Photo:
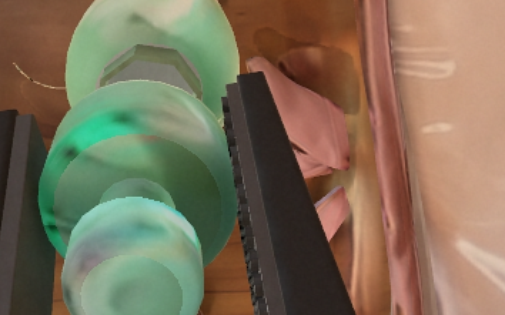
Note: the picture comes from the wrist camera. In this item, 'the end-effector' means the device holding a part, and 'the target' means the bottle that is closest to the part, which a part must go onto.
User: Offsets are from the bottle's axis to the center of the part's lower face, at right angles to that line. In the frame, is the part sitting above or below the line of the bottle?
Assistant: Above
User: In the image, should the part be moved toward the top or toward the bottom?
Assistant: Bottom
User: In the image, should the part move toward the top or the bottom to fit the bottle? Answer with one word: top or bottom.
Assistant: bottom
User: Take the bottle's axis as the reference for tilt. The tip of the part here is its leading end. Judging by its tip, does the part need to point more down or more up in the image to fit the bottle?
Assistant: down
